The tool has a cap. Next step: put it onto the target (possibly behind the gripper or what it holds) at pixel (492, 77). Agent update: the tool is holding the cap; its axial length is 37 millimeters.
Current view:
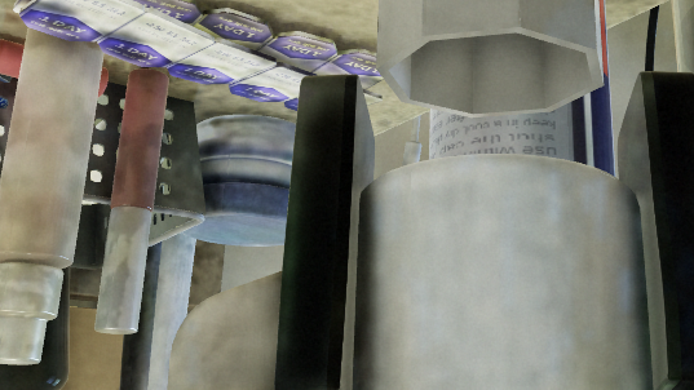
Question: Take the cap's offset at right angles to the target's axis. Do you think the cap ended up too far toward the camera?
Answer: No
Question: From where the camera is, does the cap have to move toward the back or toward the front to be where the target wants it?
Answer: front
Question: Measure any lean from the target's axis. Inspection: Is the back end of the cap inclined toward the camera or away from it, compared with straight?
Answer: The back end is inclined 3.6° toward the camera.
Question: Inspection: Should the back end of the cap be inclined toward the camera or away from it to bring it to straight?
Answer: The back end should be inclined 3.6° away from the camera.
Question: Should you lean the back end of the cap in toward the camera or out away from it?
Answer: away
